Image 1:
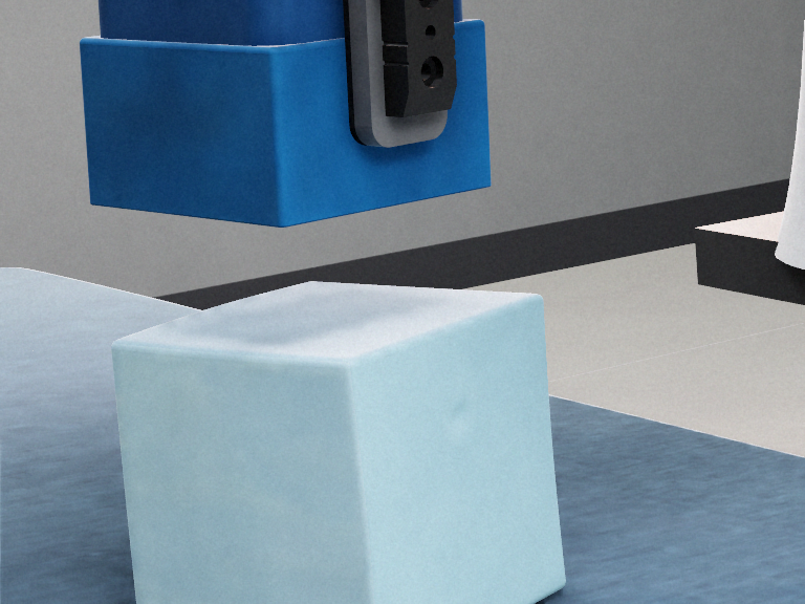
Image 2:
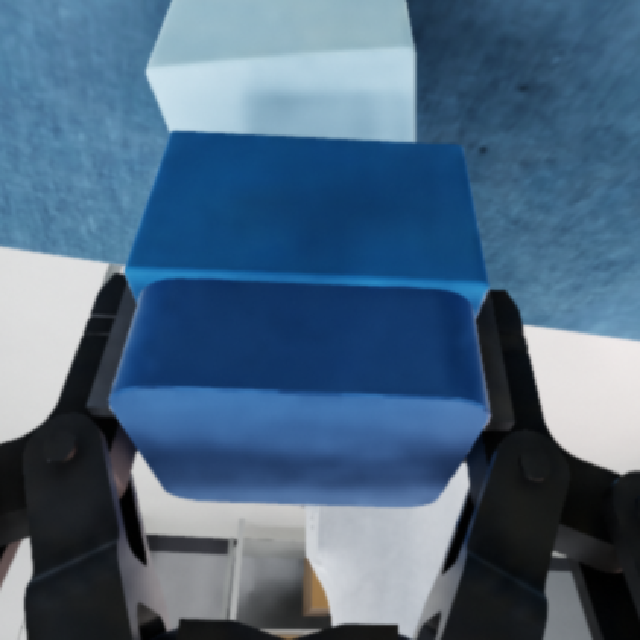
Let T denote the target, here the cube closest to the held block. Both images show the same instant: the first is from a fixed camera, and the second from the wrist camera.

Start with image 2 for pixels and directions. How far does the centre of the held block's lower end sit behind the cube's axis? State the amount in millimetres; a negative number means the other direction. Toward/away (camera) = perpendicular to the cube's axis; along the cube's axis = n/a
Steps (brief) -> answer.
Image 2: leading end at x=315, y=231, cube at x=300, y=168
Image 1: leading end at x=290, y=195, cube at x=326, y=313
Let g be the gap along the axis, d the offset away from image 2's camera, and s the offset to the right in image 2
s ≈ 4.9 mm
In image 2 it looks 15.5 mm out along the axis: 0.68 g + 0.74 d - 0.02 s = 15.5
In image 1 it looks 25.9 mm out along the axis: 0.98 g + 0.12 d + 0.14 s = 25.9
Solving: g = 26.1 mm, d = -2.9 mm
So: -2.9
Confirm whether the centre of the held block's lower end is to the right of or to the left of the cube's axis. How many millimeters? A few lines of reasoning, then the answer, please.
Leading end at x=315, y=231, cube at x=300, y=168
Gap along the axis ≈ 26.1 mm
Pushed straight on, it lands at x=317, y=162
Its miss has a component of 17.0 px to the right
Scale that way ≈ 3.51 px/mm
Offset = 17.0 / 3.51 = 4.8 mm
So: 4.8 mm right
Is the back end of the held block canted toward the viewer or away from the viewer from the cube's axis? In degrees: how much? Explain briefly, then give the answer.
If it were straight, the held block would be seen about 49° from end-on
It's seen about 50° from end-on
Its back end leans 50 - 49 = 1° away from the viewer, so its leading end points toward the viewer
So: 1° away
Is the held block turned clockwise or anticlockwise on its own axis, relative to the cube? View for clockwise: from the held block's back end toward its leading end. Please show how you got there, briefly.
Across its leading end, its midline runs from x=191, y=226 to x=438, y=237
Matched to the cube, that would run from x=195, y=237 to x=440, y=226
So it's rolled about 8° clockwise
So: Clockwise
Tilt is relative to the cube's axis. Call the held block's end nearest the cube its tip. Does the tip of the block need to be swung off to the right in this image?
No.
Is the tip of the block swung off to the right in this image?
Yes.
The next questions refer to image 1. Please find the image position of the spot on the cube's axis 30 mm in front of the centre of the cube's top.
x=313, y=176
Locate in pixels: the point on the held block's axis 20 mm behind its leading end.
x=285, y=103
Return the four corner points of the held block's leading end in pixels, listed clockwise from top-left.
x=87, y=204, x=297, y=167, x=494, y=186, x=282, y=228
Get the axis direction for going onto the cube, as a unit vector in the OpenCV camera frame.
[0.08, 0.98, 0.18]
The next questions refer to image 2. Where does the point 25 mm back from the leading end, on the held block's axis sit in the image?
x=310, y=318
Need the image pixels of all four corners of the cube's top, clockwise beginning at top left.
x=146, y=74, x=417, y=52, x=414, y=238, x=217, y=251
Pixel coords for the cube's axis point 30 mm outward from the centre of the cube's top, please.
x=295, y=250
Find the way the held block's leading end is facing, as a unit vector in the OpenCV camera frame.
[0.02, -0.75, 0.66]
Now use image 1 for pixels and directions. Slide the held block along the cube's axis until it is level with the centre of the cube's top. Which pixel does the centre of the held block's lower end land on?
x=301, y=313
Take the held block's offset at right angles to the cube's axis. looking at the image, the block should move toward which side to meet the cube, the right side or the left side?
the right side
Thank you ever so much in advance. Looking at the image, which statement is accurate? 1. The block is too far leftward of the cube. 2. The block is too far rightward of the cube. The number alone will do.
1
